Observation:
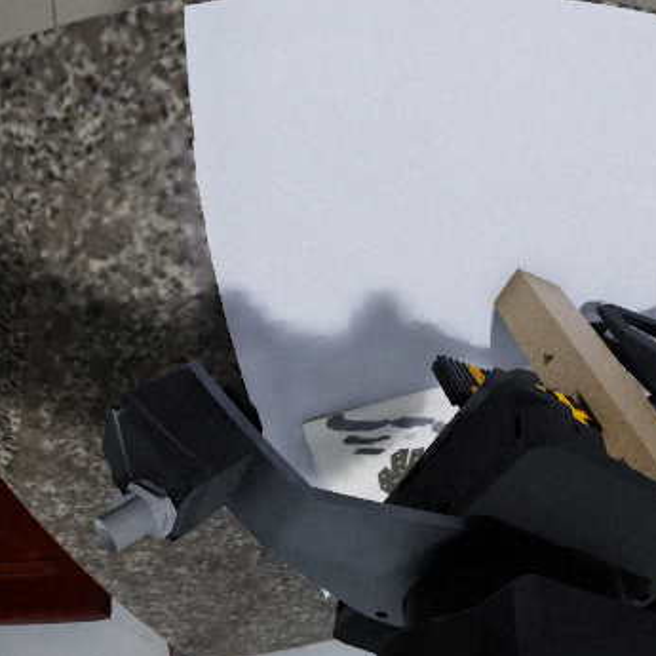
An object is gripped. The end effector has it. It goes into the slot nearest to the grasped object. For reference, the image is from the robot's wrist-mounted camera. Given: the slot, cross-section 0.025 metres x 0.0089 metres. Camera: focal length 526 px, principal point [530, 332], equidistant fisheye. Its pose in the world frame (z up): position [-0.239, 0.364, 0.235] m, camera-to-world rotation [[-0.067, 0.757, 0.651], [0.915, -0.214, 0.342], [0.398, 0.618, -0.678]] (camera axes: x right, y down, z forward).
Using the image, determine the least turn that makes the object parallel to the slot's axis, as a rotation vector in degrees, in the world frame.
[-1, 1, 3]
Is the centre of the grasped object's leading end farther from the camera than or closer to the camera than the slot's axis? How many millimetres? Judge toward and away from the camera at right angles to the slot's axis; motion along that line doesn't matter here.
0 mm
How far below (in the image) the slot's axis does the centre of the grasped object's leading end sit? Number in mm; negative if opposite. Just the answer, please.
1
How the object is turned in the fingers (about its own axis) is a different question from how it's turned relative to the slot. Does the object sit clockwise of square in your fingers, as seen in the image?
No
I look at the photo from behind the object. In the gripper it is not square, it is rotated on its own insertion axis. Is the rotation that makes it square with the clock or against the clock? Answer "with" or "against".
with
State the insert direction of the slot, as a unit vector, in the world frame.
[0.56, 0.83, 0.00]
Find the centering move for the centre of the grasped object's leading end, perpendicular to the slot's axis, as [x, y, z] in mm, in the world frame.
[-0.5, 0.3, -0.4]
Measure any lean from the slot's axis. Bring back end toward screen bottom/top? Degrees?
Toward screen bottom, 2.6°
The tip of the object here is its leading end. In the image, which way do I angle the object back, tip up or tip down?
Tip up
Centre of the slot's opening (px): [585, 416]
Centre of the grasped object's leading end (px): [580, 417]
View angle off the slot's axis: 41.4°
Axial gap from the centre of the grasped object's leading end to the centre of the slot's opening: 3 mm
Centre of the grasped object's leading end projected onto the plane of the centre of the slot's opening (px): [584, 418]
